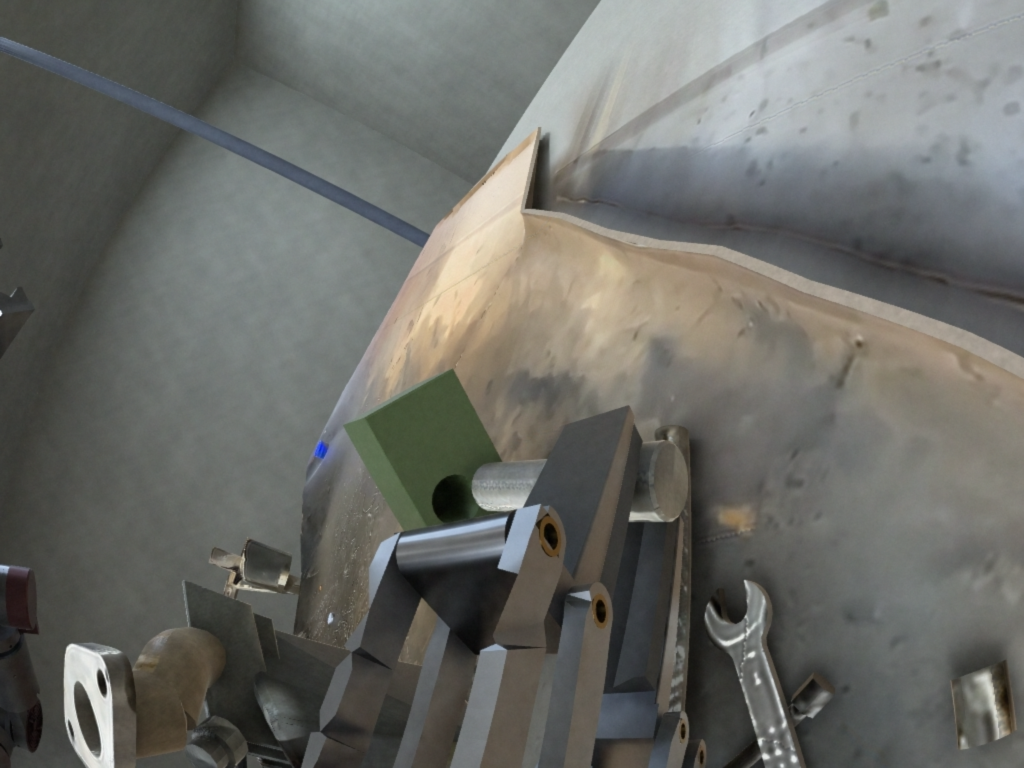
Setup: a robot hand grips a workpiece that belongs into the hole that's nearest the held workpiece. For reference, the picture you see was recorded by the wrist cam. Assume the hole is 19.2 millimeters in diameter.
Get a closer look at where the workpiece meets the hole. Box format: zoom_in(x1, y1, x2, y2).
zoom_in(420, 410, 570, 560)
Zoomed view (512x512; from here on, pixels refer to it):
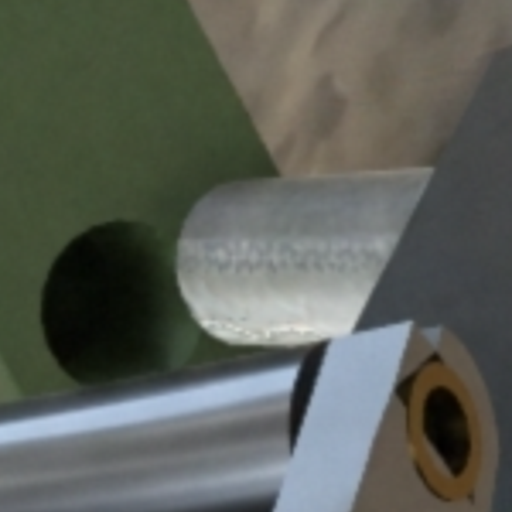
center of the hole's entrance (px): (123, 308)
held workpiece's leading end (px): (235, 262)
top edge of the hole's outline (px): (135, 220)
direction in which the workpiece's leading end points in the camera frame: [-0.71, 0.15, 0.69]
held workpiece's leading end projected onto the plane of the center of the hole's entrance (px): (220, 261)
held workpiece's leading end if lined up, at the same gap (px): (137, 311)
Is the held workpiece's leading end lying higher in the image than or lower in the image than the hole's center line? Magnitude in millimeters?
higher, 6.6 mm
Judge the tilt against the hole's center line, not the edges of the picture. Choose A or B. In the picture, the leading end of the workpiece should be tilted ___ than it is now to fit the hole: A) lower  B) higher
B
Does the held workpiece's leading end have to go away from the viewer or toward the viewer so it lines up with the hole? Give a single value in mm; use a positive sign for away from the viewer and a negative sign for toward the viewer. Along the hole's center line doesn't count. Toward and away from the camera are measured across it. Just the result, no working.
-10.8
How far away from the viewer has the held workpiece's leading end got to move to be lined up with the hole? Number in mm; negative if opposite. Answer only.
-10.8
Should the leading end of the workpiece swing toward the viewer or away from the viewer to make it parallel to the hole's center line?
away
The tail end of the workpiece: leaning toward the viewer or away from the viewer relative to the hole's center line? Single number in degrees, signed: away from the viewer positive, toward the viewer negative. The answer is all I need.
16
